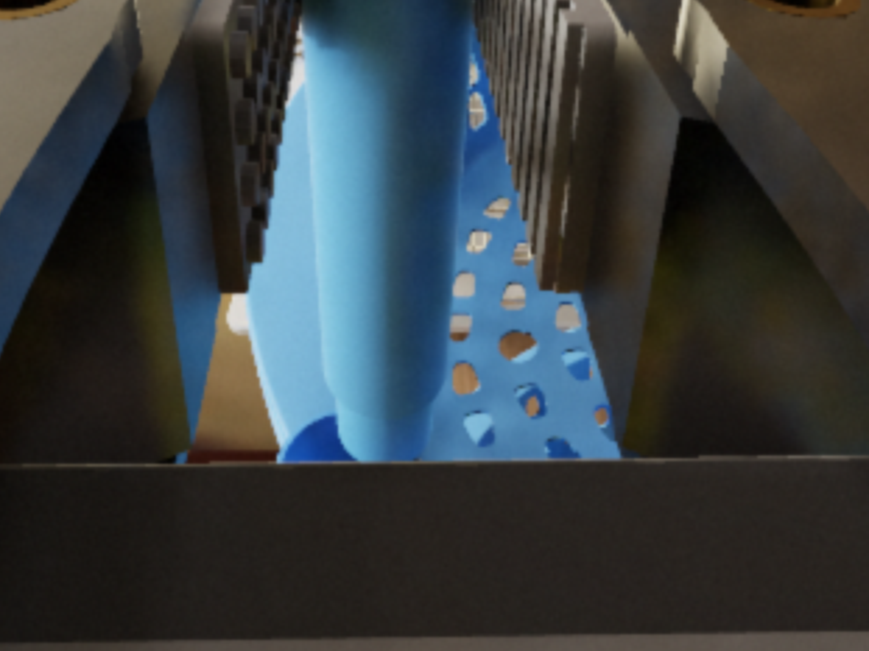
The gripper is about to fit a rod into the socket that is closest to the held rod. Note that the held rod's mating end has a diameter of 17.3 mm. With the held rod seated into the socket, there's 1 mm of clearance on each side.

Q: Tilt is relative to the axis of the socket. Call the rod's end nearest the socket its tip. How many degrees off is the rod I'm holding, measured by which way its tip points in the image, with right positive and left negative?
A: -7.4°

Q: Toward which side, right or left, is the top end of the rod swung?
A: right

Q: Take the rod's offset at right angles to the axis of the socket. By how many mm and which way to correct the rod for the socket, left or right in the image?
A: 10 mm left

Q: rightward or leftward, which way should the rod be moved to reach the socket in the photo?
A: leftward

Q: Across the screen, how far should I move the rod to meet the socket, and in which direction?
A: 10 mm to the left

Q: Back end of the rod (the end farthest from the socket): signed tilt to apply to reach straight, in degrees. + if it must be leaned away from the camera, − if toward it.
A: 4.1°

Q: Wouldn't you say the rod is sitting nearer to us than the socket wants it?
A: No

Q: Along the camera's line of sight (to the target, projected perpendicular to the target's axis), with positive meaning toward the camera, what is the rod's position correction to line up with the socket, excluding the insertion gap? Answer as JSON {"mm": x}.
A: {"mm": 2}

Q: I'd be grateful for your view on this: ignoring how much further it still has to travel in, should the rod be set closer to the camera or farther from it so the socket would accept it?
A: closer
